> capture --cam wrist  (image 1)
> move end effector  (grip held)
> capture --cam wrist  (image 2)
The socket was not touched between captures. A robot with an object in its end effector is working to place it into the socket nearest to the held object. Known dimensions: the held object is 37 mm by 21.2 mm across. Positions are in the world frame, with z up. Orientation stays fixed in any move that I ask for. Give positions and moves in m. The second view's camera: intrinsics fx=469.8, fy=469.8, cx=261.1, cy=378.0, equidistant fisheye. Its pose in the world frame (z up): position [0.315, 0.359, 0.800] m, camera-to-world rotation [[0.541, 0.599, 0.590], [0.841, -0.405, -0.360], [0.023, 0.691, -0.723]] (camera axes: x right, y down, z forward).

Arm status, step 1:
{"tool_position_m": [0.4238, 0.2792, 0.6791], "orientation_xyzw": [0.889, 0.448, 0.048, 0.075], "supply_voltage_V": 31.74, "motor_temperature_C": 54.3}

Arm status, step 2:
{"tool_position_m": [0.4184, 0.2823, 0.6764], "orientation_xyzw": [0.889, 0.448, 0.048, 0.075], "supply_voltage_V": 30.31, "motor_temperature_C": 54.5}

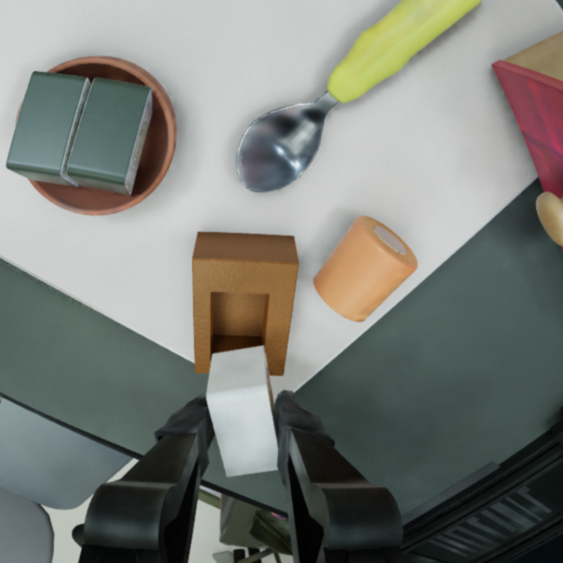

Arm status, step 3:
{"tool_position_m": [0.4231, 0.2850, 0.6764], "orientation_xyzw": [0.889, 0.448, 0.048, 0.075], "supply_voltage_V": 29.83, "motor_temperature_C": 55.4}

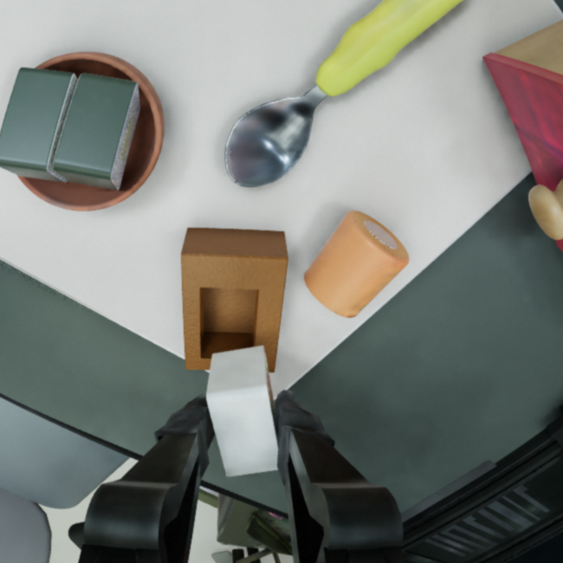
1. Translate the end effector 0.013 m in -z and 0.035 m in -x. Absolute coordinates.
[0.3881, 0.2850, 0.6634]

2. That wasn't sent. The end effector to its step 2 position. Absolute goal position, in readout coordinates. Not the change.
[0.4184, 0.2823, 0.6764]
